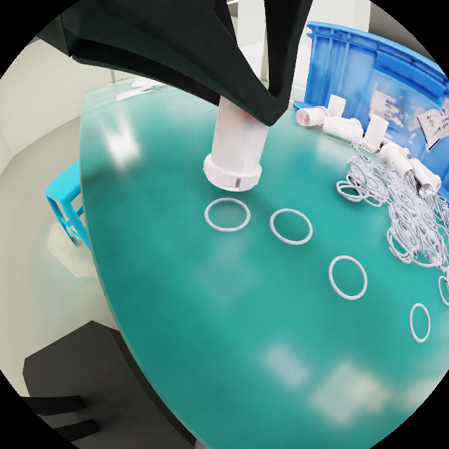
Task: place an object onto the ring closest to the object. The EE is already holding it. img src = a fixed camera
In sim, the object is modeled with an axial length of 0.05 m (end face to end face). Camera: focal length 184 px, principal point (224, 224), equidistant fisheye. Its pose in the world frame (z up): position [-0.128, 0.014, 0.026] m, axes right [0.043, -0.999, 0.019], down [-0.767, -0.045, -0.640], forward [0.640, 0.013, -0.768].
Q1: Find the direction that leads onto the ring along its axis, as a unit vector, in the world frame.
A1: [0.00, 0.00, -1.00]
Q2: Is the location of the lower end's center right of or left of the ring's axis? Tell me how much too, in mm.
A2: 0.7 mm right
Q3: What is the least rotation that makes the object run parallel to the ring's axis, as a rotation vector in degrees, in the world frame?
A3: [-8, -7, 0]
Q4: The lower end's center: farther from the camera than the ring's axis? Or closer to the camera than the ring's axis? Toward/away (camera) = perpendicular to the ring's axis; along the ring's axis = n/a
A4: Farther
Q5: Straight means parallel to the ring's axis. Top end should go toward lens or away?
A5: toward
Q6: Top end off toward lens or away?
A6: away
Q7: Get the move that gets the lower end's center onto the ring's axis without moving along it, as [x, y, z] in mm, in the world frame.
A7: [-15.7, 0.8, 0.0]
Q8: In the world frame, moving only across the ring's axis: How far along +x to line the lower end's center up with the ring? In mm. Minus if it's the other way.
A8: -15.7
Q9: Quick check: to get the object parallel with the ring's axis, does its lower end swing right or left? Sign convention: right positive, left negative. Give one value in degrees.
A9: 8.2
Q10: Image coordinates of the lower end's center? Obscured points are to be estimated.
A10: (230, 178)
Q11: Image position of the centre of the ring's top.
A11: (227, 212)
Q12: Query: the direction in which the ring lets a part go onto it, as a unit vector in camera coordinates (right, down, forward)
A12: [-0.02, 0.64, 0.77]
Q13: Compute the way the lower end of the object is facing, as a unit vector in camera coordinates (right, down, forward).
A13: [-0.17, 0.72, 0.68]
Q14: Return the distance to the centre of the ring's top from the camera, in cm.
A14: 9.6 cm
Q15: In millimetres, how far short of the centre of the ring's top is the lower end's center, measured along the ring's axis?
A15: 10.5 mm
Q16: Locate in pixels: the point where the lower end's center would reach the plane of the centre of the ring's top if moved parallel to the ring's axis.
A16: (229, 193)
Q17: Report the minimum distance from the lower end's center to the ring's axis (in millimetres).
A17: 15.7
